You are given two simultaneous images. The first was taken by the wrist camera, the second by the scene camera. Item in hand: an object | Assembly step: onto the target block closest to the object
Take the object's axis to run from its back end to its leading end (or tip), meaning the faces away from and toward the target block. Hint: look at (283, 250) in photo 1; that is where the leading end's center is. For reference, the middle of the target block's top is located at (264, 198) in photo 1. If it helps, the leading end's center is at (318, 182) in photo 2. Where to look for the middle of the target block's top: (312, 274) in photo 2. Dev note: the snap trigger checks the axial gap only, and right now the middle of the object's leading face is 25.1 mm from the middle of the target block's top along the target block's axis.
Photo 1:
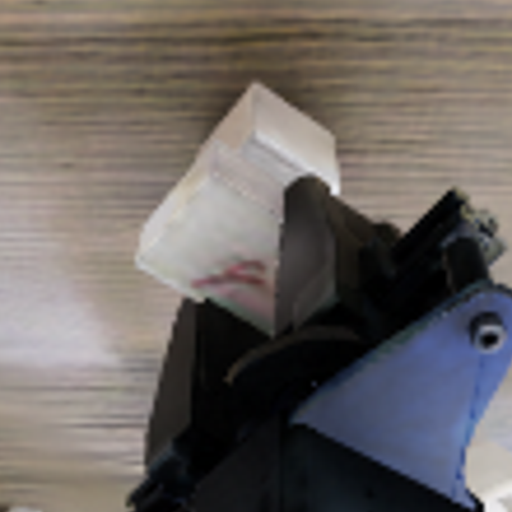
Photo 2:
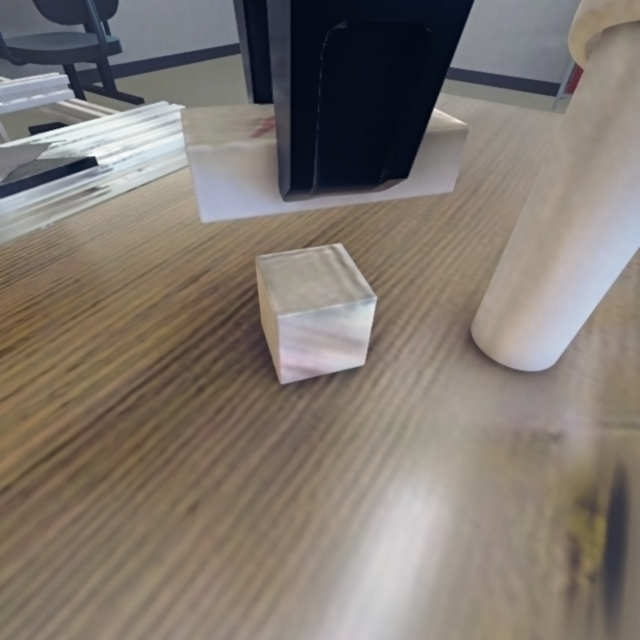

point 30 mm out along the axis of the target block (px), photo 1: (263, 270)
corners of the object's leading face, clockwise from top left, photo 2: (192, 172), (400, 152), (453, 193), (201, 224)
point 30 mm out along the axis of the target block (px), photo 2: (314, 170)
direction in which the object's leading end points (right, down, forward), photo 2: [-0.02, 0.74, 0.68]
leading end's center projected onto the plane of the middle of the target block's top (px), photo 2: (316, 264)
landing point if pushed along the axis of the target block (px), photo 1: (283, 192)
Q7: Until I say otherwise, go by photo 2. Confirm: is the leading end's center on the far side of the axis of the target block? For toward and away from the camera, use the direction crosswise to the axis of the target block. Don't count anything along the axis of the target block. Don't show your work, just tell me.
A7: yes
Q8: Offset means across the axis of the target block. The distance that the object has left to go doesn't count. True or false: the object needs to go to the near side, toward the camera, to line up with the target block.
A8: True
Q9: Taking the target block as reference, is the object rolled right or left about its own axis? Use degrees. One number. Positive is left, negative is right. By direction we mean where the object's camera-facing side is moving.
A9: 1
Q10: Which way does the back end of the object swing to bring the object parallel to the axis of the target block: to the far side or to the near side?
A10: near side
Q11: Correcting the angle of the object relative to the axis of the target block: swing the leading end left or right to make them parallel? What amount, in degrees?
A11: left, 1 degree
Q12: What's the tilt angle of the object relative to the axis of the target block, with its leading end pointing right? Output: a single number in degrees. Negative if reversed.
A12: 1
